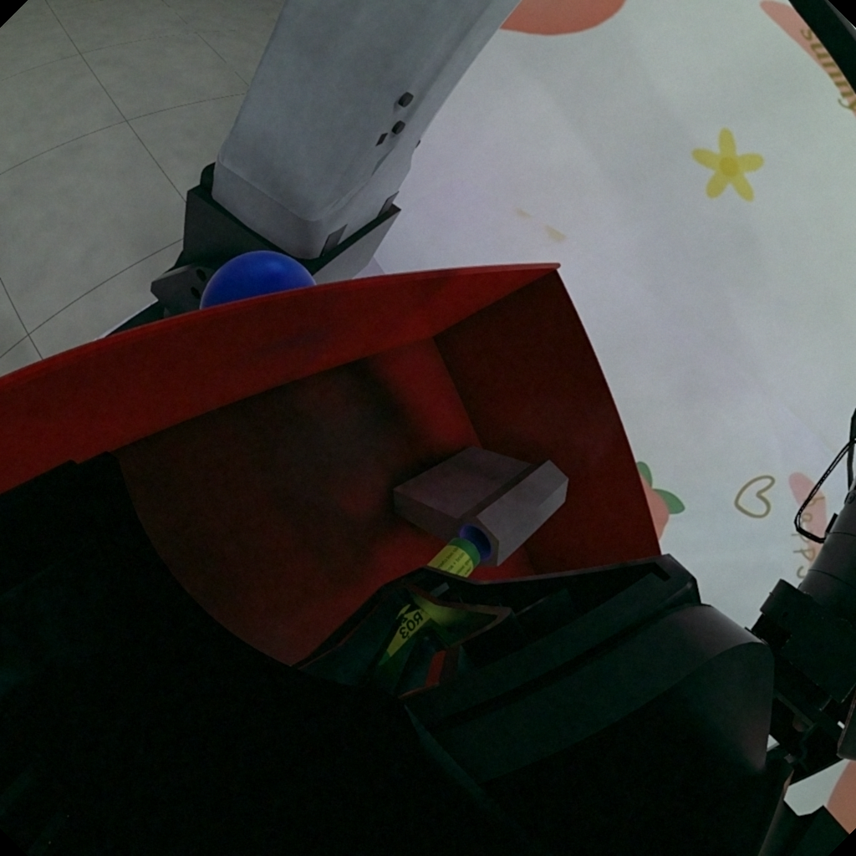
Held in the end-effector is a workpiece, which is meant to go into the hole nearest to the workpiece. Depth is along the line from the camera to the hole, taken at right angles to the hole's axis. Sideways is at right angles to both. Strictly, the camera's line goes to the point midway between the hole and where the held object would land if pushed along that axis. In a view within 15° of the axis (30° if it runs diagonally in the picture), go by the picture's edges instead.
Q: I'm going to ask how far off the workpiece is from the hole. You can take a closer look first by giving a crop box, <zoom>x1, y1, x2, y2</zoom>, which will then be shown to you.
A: <zoom>340, 480, 500, 640</zoom>
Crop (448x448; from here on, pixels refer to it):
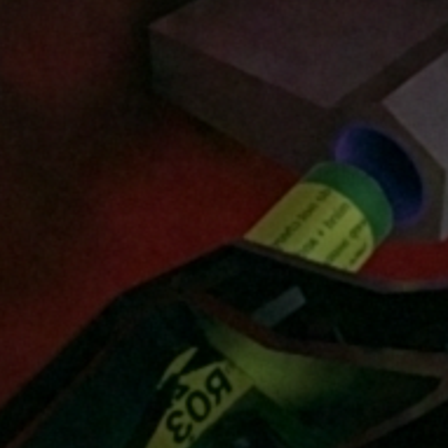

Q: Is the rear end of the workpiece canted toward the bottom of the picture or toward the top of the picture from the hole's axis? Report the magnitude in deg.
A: Down, 7 deg

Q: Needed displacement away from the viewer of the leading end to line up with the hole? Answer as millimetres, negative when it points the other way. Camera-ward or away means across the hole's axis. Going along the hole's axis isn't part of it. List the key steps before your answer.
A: Leading end at (357, 193), hole at (378, 175)
Gap along the axis ≈ 2.2 mm
Pushed straight in, it lands at (370, 182)
Its miss has a component of 10.9 px away from the viewer
Scale that way ≈ 6.08 px/mm
Offset = 10.9 / 6.08 = 1.8 mm
Answer: -1.8

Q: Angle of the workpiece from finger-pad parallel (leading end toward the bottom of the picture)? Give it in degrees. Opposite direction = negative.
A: 0
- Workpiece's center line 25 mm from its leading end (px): (208, 350)
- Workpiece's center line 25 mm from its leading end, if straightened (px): (183, 324)
